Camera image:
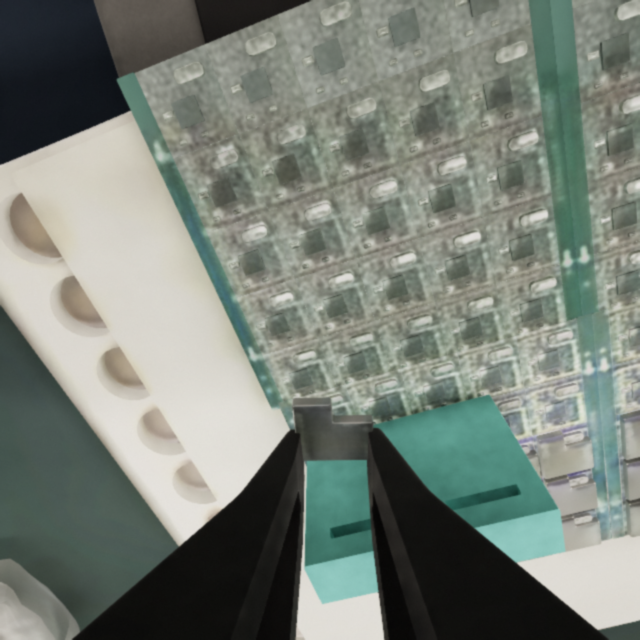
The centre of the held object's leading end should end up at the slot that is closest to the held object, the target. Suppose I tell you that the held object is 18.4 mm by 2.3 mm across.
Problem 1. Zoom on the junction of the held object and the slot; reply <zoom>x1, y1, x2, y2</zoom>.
<zoom>210, 310, 480, 580</zoom>
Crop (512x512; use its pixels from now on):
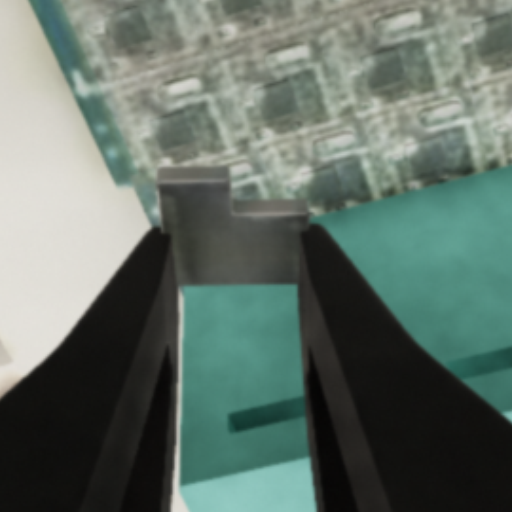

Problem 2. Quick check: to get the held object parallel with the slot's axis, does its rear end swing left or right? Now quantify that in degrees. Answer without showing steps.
12° left

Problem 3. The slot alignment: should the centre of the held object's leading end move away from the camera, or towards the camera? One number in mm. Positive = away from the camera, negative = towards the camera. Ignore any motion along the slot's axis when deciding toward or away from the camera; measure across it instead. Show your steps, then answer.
Leading end at (237, 279), slot at (291, 408)
Gap along the axis ≈ 27.6 mm
Pushed straight in, it lands at (293, 418)
Its miss has a component of 9.6 px towards the camera
Scale that way ≈ 5.67 px/mm
Offset = 9.6 / 5.67 = 1.7 mm
=> +1.7

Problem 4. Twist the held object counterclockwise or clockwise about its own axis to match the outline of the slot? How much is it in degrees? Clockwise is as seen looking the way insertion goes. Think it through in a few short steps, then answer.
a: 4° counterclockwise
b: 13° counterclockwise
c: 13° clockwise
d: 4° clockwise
Across its leading end, its midline runs from (168, 280) to (307, 278)
Matched to the slot, that would run from (168, 283) to (307, 274)
So it's rolled about 4° clockwise
=> a

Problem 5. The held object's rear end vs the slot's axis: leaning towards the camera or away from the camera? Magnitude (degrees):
14° towards

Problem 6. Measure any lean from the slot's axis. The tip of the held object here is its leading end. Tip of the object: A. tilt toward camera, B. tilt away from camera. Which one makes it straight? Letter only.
A

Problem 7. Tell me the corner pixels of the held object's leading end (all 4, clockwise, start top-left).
(169, 272), (306, 270), (308, 285), (168, 287)

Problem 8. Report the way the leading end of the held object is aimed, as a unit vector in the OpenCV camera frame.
[0.05, 0.80, 0.59]

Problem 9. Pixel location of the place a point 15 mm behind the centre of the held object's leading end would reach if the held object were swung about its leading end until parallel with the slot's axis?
(202, 191)
